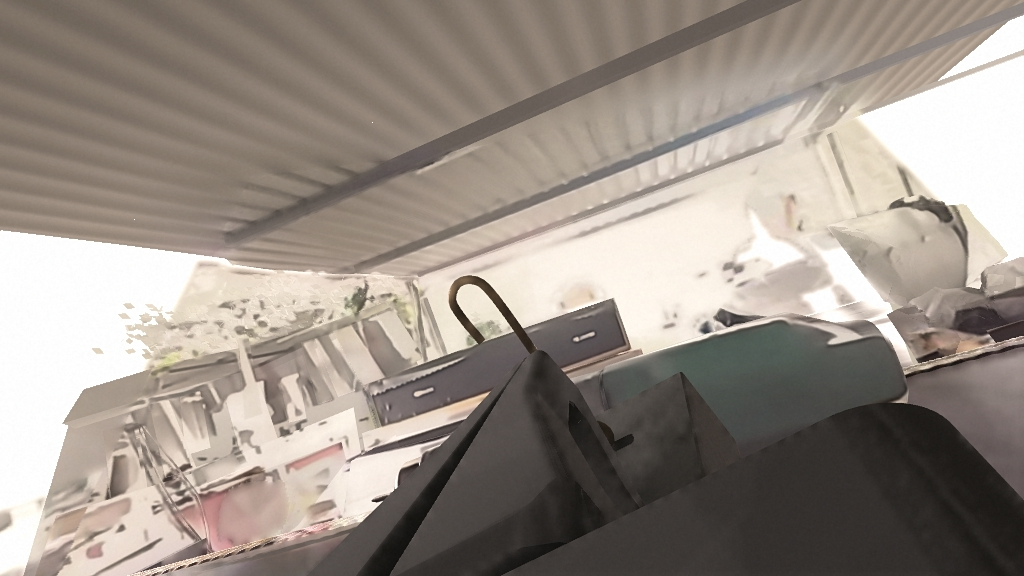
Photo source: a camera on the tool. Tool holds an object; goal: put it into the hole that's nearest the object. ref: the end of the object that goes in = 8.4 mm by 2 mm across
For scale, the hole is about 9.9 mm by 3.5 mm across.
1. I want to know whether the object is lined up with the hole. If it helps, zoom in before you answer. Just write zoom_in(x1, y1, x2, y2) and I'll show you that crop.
zoom_in(540, 410, 640, 510)
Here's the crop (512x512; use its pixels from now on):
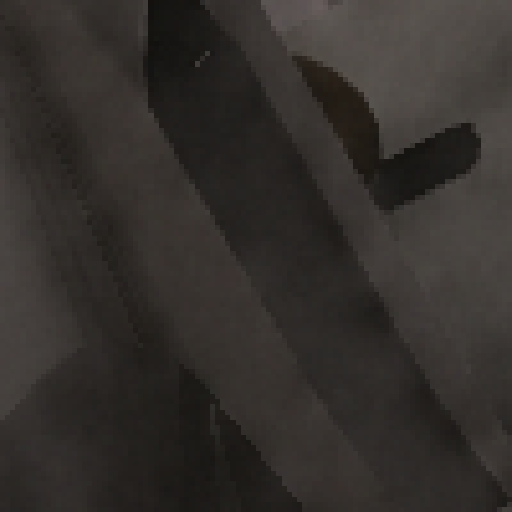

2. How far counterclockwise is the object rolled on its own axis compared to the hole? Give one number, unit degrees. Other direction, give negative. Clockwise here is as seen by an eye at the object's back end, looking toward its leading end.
-7

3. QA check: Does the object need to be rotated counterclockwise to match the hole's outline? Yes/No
Yes

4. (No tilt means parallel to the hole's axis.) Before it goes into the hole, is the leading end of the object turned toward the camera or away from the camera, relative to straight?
toward

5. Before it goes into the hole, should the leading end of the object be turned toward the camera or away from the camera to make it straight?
away

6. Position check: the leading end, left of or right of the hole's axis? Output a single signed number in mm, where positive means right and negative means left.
-2

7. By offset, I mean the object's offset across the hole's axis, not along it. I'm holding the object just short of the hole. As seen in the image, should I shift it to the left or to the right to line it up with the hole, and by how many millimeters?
To the right, 2 mm

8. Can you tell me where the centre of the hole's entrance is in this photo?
(386, 185)

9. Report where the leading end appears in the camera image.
(344, 211)

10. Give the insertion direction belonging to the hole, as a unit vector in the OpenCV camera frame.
[0.62, 0.74, 0.27]

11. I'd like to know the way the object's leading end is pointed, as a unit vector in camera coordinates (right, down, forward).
[0.61, 0.79, 0.08]

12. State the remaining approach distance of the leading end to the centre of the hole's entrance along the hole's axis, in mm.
0 mm

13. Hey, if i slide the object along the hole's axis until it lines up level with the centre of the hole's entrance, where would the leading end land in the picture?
(349, 217)
